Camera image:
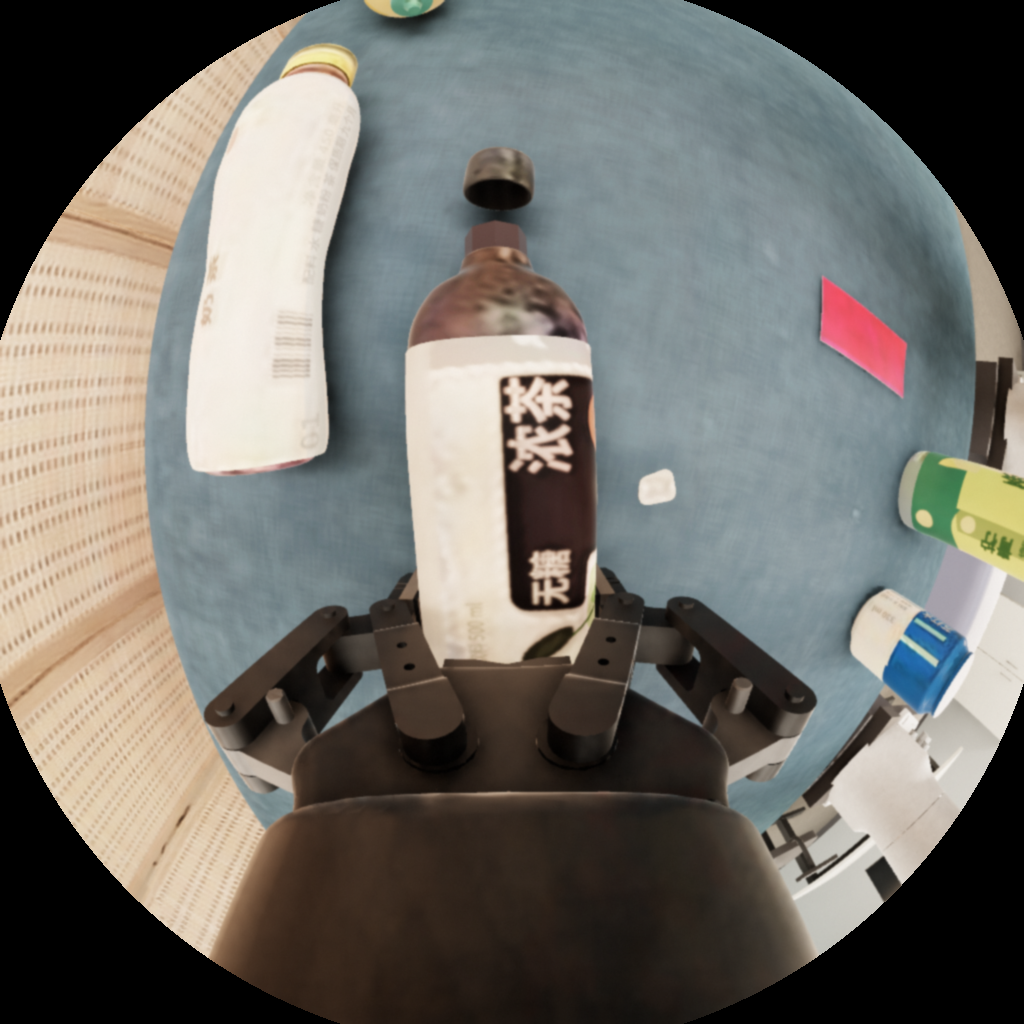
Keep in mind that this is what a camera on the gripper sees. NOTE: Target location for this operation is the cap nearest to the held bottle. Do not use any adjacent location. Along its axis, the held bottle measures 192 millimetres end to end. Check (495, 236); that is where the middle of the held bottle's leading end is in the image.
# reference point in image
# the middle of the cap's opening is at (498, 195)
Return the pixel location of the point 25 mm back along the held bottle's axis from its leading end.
(496, 291)
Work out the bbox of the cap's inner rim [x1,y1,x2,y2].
[467, 179, 529, 209]
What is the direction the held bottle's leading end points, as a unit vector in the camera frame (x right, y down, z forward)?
[-0.03, -0.99, -0.15]
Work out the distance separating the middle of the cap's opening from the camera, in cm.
16.5 cm
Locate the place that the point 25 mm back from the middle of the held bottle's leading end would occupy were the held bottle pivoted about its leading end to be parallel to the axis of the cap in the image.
(490, 294)
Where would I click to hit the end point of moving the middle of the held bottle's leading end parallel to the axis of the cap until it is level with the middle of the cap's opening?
(499, 194)
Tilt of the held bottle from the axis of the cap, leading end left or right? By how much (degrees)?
5° left
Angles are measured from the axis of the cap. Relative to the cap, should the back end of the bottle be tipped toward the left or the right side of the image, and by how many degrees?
Toward the left side, 5 degrees
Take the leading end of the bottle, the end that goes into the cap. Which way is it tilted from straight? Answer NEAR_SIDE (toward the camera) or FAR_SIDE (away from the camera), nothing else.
FAR_SIDE
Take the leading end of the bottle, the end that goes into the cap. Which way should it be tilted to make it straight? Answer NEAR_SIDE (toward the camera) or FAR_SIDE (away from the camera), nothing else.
NEAR_SIDE
